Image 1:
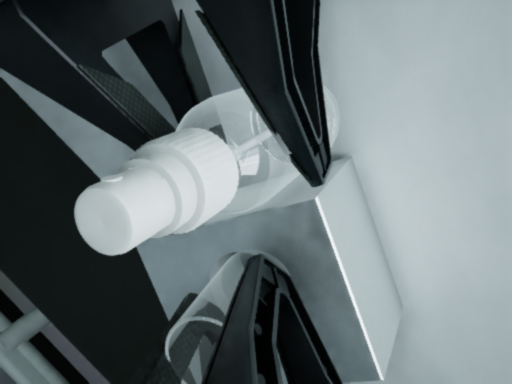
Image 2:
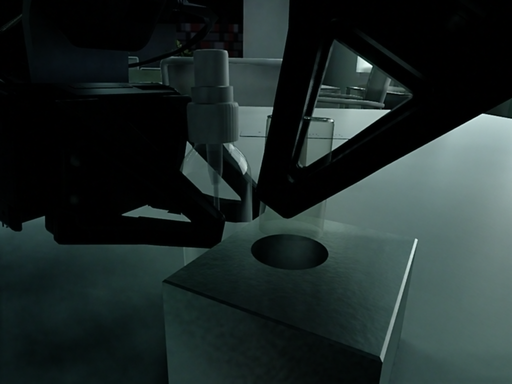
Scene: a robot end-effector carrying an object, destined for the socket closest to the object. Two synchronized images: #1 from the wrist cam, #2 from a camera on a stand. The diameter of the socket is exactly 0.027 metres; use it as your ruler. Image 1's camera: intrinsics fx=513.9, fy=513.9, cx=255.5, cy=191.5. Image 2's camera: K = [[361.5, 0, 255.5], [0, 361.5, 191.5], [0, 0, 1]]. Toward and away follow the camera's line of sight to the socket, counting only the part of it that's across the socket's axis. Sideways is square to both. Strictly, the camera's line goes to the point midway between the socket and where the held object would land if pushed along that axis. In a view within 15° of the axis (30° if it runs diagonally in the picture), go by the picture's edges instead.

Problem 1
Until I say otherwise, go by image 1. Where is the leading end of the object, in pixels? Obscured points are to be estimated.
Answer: (256, 284)
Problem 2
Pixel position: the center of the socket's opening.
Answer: (246, 289)
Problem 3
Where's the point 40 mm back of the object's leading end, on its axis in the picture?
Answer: (207, 358)
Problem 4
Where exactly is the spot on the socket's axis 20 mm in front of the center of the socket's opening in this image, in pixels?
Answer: (219, 321)
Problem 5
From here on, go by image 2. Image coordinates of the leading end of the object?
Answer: (290, 229)
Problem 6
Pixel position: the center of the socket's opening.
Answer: (289, 250)
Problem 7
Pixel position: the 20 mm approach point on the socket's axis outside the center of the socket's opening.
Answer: (292, 196)
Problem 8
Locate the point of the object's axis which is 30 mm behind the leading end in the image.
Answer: (297, 148)
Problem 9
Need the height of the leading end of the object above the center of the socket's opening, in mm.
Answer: 4 mm
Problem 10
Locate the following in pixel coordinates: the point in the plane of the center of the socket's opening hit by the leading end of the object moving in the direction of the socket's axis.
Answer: (289, 240)
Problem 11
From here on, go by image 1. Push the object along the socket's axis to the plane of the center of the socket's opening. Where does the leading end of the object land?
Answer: (261, 277)
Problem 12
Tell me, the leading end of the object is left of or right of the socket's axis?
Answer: right
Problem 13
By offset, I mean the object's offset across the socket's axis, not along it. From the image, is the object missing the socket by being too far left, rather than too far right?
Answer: No
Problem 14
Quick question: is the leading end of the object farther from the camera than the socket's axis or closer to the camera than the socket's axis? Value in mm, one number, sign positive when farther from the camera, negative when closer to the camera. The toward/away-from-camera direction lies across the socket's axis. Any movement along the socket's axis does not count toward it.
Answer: -8
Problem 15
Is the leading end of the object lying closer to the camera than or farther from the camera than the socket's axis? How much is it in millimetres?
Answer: closer, 8 mm
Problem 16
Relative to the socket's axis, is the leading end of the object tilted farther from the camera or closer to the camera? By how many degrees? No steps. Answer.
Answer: farther, 4.8 deg
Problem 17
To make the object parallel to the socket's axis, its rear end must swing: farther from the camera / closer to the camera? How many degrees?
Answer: farther, 4.8 deg
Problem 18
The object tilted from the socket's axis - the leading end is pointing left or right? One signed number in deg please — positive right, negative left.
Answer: -3.0
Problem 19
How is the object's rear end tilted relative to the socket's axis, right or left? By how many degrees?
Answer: right, 3.0 deg
